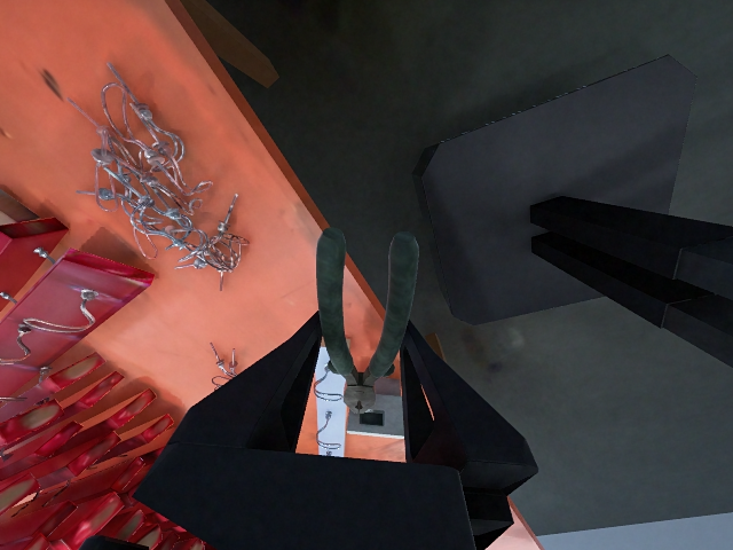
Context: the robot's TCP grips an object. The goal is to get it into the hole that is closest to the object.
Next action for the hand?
Swing the object's rear end 11.2 deg down in the image, pivoting on its leading end. Shift the object 12.3 mm right and 2.9 mm down in the image. Then slide it straight in.

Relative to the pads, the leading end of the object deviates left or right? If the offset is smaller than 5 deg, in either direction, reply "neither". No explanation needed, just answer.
neither
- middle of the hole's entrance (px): [372, 417]
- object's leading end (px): [358, 410]
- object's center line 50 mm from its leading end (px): [360, 382]
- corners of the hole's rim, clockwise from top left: [360, 408], [384, 410], [384, 426], [359, 423]
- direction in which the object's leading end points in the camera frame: [-0.05, 0.78, 0.62]
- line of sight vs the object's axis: 20.4 deg
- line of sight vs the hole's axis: 8.7 deg

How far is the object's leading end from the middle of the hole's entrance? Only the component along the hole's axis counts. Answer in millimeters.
Hard to tell when looking along the axis: roughly 6 to 31 mm. A side view would help.
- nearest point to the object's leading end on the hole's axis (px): [373, 414]
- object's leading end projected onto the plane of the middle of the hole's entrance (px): [358, 413]
